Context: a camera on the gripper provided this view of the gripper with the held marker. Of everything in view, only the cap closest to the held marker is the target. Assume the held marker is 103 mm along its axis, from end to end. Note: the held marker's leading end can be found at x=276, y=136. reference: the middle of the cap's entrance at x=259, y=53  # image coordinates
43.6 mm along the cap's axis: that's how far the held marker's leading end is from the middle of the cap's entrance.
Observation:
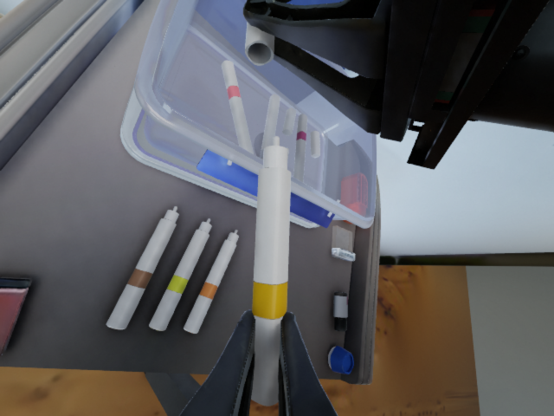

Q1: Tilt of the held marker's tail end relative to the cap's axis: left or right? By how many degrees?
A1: 0 degrees
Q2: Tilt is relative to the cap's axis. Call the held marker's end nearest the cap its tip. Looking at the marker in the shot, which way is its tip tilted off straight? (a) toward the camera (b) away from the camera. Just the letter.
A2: a
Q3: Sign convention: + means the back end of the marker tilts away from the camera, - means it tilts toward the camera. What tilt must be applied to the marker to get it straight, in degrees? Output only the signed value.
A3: -7
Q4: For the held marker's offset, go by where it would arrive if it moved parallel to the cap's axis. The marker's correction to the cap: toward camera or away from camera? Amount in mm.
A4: Away from camera, 1.0 mm.
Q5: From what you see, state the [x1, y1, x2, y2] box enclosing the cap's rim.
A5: [247, 42, 271, 63]
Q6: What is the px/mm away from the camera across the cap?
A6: 1.9
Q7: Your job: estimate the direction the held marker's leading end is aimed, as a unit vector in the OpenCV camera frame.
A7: [0.04, -0.99, 0.12]
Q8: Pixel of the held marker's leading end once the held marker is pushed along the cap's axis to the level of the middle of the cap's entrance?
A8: x=279, y=53
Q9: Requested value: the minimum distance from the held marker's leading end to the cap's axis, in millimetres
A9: 9.4 mm
